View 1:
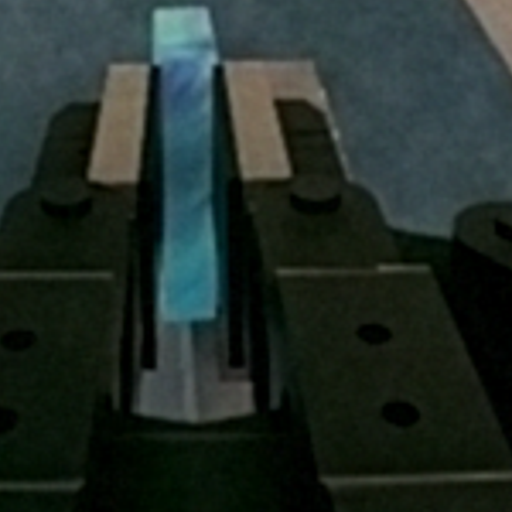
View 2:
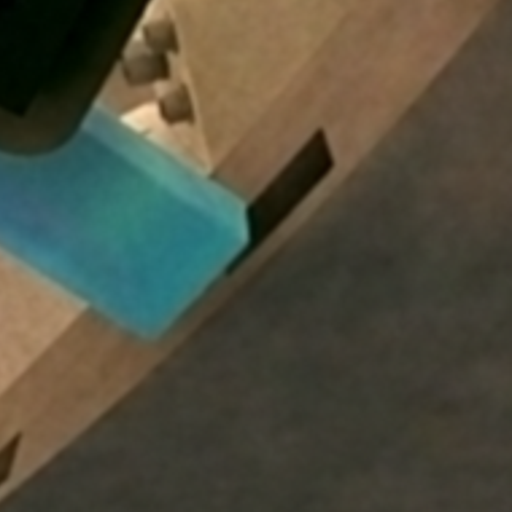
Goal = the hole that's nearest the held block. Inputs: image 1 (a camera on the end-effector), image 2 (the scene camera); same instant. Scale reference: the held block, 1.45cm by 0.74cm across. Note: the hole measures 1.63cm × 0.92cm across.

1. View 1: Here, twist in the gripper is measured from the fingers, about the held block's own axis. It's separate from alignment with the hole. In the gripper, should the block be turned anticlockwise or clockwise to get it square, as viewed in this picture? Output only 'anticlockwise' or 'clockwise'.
clockwise
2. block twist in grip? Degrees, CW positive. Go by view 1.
-4°
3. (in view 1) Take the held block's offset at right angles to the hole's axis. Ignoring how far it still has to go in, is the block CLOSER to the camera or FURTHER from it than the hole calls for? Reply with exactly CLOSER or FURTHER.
FURTHER
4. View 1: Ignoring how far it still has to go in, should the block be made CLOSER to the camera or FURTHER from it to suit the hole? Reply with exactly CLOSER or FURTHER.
CLOSER
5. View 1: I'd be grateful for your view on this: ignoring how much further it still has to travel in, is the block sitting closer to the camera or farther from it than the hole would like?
farther
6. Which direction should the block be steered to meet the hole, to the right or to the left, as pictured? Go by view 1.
It should be steered to the right.
